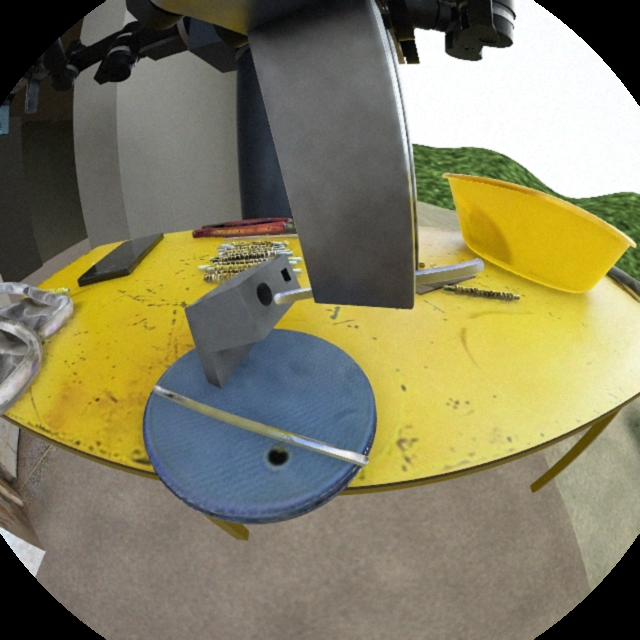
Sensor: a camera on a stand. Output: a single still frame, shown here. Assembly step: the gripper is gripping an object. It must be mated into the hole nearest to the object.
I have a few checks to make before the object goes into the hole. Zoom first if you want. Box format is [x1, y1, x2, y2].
[230, 250, 330, 350]
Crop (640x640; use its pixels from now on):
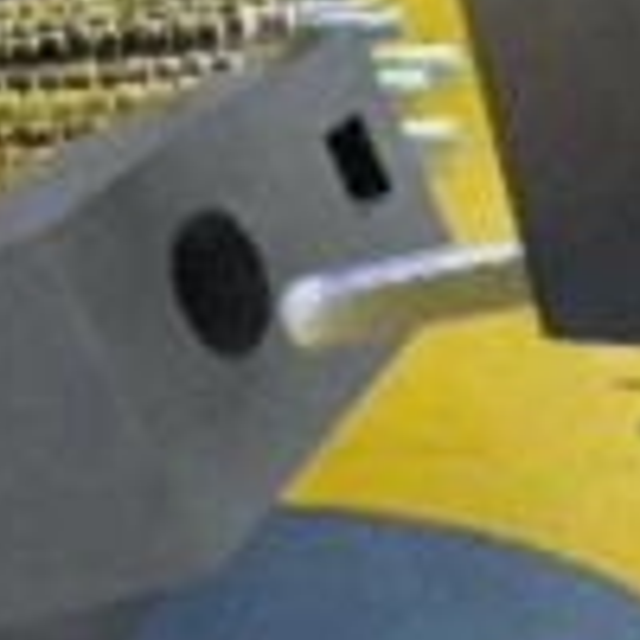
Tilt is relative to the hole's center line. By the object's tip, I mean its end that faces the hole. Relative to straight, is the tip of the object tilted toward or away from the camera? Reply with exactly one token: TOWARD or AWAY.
AWAY
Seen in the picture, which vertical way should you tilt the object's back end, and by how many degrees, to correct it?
Up, 6.5°
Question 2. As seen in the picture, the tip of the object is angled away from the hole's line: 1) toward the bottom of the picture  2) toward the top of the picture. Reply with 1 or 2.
2
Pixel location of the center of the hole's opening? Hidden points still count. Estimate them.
(223, 283)
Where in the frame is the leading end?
(295, 316)
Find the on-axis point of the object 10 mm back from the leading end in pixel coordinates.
(476, 284)
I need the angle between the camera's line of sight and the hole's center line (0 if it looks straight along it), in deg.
56.4 degrees
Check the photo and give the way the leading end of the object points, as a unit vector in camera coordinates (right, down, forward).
[-0.88, 0.10, 0.46]
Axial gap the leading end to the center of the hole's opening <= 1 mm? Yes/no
no
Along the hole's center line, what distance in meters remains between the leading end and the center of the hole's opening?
0.0030 m
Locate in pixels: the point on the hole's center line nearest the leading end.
(273, 265)
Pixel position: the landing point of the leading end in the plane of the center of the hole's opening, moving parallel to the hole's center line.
(244, 333)
